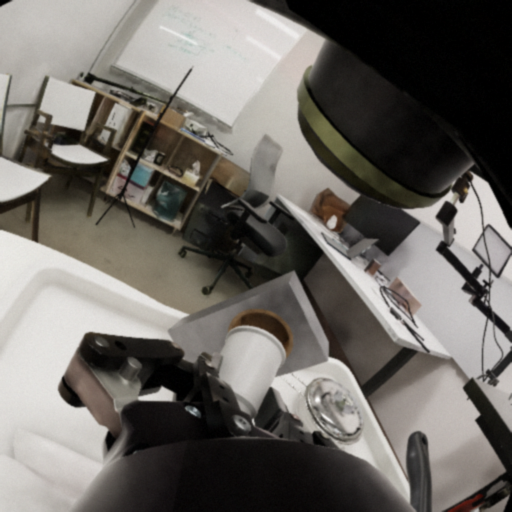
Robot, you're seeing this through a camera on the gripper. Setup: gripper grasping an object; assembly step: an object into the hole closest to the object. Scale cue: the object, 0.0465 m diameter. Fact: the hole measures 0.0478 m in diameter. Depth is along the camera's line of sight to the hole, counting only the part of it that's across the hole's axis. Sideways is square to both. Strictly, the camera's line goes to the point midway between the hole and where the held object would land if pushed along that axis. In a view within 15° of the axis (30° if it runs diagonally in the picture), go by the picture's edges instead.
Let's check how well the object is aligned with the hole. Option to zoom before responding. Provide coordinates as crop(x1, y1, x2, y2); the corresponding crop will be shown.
crop(180, 220, 340, 380)
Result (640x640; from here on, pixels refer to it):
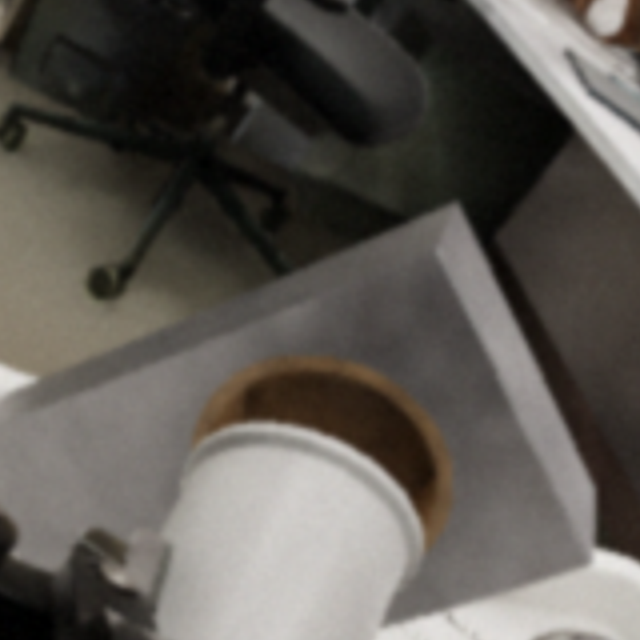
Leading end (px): (301, 516)
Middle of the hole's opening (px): (319, 476)
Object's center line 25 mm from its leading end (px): (250, 616)
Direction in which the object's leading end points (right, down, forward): [0.34, -0.44, 0.83]
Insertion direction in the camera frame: [0.25, -0.21, 0.95]
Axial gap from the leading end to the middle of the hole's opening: 19.1 mm
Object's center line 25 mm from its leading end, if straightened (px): (263, 593)
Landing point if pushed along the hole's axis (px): (325, 466)
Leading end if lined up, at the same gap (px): (294, 526)

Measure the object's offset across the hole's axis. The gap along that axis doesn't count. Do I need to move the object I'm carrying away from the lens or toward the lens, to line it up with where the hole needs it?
I need to move it away from the lens.

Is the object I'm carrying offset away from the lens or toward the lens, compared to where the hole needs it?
It's offset toward the lens.

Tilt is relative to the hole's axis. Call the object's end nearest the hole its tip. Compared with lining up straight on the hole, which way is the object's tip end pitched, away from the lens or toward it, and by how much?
Toward the lens, 16°

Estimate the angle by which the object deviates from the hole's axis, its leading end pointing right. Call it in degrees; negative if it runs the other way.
0
